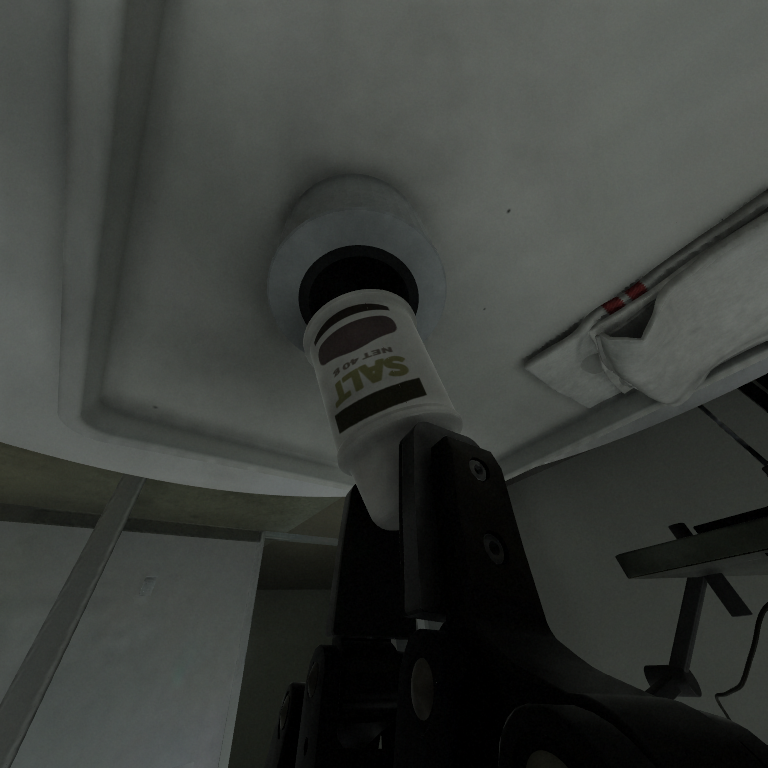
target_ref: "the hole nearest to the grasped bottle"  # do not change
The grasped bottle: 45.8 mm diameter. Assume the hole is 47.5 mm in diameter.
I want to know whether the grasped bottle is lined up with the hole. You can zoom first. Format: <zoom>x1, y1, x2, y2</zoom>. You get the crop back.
<zoom>160, 150, 530, 520</zoom>
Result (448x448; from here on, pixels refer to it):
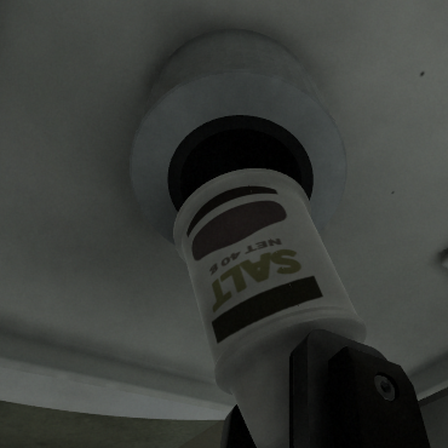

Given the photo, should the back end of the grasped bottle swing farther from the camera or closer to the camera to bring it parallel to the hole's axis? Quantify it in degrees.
closer, 6°

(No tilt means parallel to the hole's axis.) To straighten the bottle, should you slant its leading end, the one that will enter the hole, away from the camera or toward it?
away

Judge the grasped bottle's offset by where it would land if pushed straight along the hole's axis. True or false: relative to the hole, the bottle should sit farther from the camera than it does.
True

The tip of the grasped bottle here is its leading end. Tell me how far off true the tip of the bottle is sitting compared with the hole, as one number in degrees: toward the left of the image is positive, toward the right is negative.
12°

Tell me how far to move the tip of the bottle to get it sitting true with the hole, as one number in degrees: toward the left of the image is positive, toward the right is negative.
-12°
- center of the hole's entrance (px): x=242, y=189
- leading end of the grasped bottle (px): x=244, y=227
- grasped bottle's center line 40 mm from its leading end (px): x=281, y=329
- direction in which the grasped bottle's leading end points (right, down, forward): [-0.30, -0.77, 0.56]
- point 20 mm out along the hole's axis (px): x=244, y=220

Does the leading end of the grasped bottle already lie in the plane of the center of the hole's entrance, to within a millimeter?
no
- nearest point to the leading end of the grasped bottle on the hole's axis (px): x=245, y=235
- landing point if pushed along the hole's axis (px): x=240, y=181
